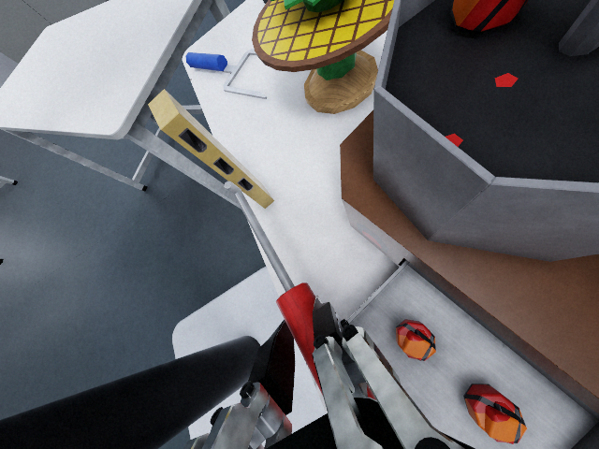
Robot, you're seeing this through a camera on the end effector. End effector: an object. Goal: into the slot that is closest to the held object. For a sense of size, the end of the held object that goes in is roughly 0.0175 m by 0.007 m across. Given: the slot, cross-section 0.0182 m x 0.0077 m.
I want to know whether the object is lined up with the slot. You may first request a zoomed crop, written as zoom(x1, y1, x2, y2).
zoom(190, 130, 290, 230)
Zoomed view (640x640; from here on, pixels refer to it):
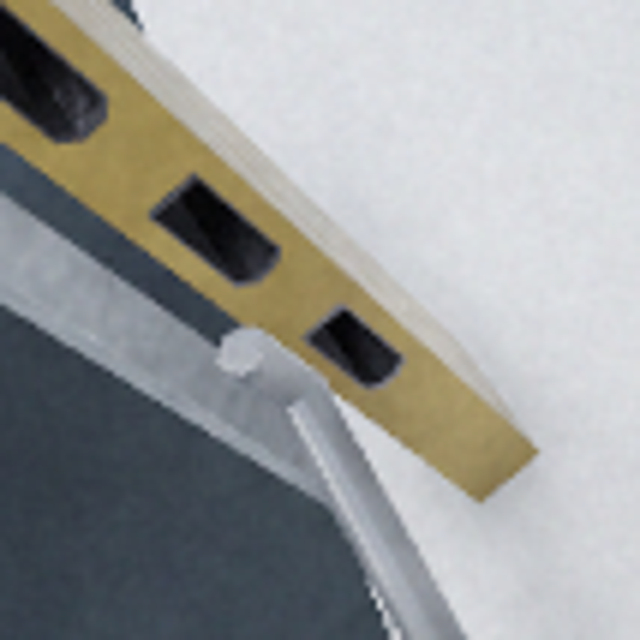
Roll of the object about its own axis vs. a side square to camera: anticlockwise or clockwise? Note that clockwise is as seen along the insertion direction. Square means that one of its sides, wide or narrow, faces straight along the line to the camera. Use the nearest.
Anticlockwise
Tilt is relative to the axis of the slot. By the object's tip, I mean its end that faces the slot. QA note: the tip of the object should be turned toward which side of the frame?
Left
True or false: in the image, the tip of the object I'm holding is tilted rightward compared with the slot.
True
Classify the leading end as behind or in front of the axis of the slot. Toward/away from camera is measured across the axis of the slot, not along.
Behind
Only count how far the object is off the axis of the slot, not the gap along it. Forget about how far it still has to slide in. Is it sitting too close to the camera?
No
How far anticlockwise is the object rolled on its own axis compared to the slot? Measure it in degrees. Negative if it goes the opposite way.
-1
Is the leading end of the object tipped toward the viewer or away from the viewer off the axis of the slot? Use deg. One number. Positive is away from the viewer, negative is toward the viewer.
-4
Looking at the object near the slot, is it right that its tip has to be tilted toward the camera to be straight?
No
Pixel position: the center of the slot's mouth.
(221, 236)
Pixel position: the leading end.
(269, 360)
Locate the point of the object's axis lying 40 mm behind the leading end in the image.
(388, 581)
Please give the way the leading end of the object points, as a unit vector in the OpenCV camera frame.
[-0.51, -0.77, 0.39]
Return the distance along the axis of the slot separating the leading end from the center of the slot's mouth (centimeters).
1.57 cm
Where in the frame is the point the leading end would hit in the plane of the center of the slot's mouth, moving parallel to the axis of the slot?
(225, 291)
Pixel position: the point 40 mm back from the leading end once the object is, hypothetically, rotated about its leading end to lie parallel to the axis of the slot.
(398, 563)
